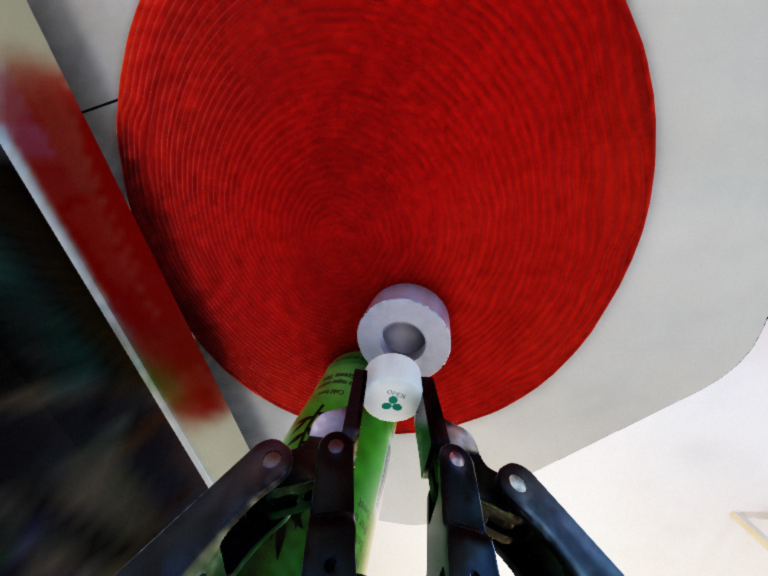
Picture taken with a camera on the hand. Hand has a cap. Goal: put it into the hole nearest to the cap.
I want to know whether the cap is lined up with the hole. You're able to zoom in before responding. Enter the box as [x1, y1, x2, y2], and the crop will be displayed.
[320, 300, 450, 430]
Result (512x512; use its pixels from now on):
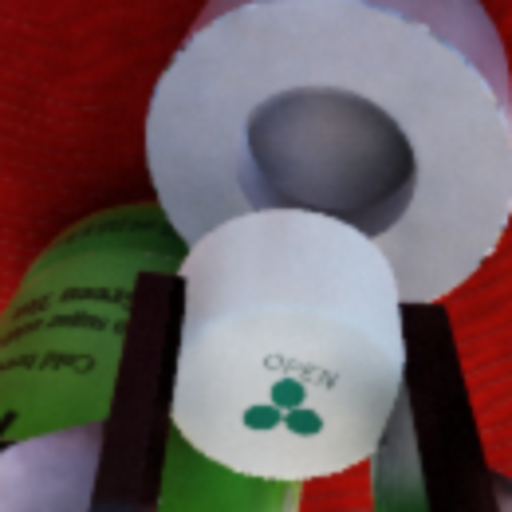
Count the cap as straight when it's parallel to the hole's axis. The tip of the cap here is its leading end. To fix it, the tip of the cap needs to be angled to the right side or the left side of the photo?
It needs to be angled to the right side.
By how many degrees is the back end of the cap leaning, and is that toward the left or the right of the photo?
11°, toward the right.
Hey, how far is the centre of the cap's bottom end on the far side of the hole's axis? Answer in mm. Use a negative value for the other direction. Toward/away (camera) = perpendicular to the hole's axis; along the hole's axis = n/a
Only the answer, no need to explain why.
-1.6
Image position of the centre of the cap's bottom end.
[285, 293]
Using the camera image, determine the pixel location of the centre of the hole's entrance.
[323, 168]
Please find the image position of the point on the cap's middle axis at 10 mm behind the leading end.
[285, 350]
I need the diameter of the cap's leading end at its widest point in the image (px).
221 px
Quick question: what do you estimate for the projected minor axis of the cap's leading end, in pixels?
170 px
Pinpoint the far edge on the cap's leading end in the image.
[264, 373]
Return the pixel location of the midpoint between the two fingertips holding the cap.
[280, 344]
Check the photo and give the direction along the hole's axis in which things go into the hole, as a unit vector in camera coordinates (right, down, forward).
[0.21, -0.34, 0.92]
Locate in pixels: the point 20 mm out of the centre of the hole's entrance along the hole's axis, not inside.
[304, 240]
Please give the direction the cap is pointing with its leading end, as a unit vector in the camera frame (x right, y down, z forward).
[0.03, -0.40, 0.91]
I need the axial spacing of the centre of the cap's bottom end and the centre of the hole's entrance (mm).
34.0 mm
